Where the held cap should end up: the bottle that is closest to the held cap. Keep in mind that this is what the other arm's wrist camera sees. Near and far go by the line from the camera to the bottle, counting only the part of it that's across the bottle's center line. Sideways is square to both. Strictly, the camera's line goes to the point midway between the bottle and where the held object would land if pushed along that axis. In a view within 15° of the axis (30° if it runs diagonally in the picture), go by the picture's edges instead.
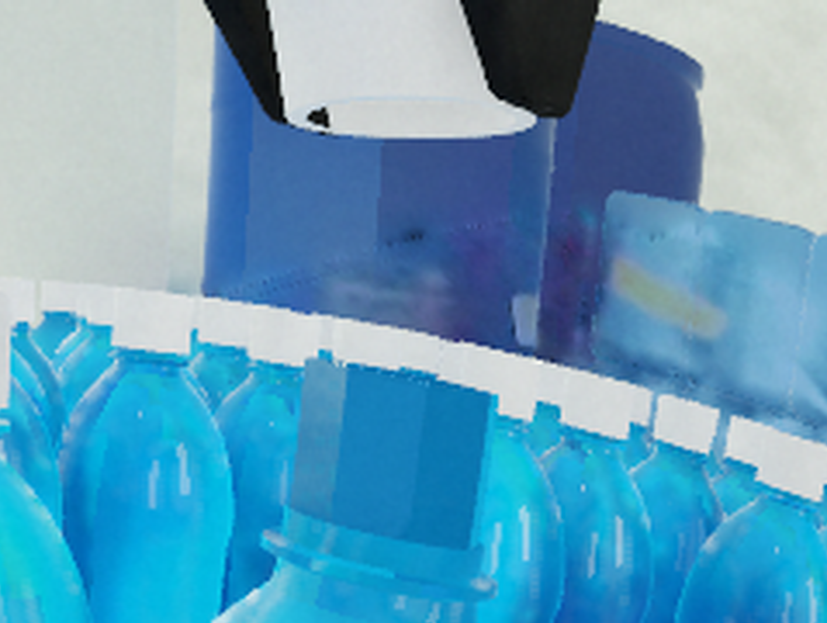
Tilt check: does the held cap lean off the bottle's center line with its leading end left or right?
right
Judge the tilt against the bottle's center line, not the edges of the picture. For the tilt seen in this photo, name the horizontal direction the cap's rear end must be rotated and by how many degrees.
Right, 10°
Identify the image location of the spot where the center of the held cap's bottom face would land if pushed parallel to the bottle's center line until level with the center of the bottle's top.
(389, 372)
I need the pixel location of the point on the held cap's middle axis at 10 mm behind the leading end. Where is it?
(400, 44)
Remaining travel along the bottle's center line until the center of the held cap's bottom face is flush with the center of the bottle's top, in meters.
0.0341 m
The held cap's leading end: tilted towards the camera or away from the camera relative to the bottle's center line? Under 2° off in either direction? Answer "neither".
towards
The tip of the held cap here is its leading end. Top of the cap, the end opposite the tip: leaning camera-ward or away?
Away
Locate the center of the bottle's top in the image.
(404, 374)
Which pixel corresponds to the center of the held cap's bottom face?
(410, 118)
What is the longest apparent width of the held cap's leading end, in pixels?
250 px
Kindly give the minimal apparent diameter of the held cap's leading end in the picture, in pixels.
43 px
